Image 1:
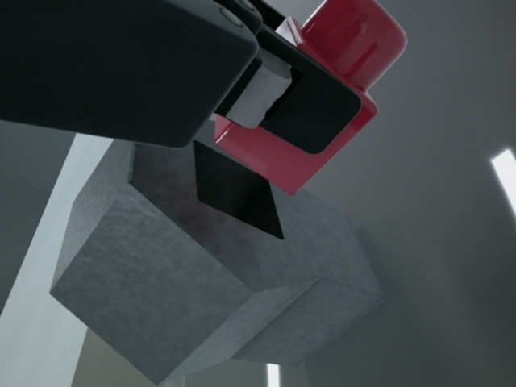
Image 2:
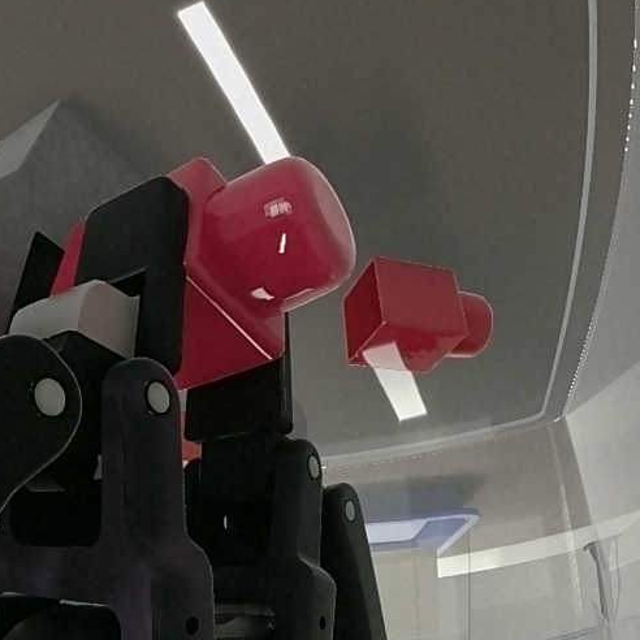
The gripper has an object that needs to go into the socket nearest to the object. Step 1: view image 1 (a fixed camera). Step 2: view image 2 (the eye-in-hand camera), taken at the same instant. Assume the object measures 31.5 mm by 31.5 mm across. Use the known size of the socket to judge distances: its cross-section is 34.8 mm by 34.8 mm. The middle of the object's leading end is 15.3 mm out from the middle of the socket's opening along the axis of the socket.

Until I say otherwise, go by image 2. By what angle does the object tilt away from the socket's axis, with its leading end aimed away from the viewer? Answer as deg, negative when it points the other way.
-2.0
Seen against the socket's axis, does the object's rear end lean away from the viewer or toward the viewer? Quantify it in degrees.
2.0 degrees away
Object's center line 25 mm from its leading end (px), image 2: [194, 276]
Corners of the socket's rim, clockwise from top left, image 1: [193, 138], [268, 179], [284, 241], [197, 200]
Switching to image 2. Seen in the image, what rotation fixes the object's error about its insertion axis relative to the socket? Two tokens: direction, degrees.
anticlockwise 6.8
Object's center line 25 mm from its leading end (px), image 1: [304, 91]
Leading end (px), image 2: [105, 314]
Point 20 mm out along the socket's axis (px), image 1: [273, 147]
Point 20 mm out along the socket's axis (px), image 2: [130, 297]
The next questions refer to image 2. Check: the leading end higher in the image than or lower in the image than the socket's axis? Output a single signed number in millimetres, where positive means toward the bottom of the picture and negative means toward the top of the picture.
1.6
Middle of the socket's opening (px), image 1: [237, 188]
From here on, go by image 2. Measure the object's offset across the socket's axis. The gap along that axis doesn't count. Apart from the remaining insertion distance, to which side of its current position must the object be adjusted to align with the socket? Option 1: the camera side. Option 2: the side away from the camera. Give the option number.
2
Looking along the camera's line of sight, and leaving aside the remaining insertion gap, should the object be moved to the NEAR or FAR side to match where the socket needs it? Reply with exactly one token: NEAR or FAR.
FAR
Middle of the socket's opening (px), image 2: [71, 319]
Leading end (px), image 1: [252, 147]
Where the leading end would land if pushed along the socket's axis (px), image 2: [60, 330]
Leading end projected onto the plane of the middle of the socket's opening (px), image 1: [226, 178]
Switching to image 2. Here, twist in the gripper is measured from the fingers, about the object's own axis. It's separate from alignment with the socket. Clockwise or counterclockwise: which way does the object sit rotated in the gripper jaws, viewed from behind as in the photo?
Clockwise
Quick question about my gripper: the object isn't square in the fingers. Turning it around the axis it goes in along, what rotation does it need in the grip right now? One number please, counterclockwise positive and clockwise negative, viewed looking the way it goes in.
10.2°
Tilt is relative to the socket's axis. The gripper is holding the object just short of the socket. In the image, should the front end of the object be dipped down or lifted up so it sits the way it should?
up
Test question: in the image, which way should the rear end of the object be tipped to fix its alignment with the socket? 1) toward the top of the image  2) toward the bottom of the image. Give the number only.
2
